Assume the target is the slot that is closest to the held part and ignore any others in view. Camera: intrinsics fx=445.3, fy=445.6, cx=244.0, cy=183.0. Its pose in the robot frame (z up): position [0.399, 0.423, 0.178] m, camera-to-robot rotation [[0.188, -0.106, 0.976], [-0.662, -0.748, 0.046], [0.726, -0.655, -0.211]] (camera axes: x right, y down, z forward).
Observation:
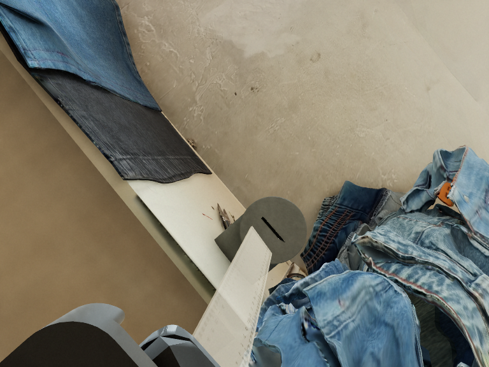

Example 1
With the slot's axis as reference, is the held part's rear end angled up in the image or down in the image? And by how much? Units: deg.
Down, 10 deg
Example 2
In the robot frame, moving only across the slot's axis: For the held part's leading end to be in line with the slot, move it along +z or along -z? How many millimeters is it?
+z, 14.9 mm
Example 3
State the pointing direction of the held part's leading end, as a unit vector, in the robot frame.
[1.00, 0.04, -0.07]
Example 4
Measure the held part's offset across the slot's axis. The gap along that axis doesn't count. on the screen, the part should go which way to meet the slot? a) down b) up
b
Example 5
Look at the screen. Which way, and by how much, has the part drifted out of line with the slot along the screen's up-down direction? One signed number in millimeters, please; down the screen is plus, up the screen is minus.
+9.7 mm
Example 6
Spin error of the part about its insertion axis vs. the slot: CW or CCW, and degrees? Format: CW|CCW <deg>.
CW 5
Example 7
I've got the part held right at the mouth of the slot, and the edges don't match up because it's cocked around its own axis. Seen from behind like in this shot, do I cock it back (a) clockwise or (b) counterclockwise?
b
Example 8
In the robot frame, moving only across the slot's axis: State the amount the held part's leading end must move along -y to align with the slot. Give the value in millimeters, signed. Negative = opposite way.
+0.7
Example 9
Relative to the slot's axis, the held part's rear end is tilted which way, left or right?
Left
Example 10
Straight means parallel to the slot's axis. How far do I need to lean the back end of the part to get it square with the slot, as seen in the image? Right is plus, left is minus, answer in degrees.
4°
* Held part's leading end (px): (261, 240)
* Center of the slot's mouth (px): (273, 230)
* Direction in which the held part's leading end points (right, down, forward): [0.11, -0.09, 0.99]
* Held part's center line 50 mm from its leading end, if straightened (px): (261, 242)
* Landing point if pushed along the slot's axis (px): (261, 239)
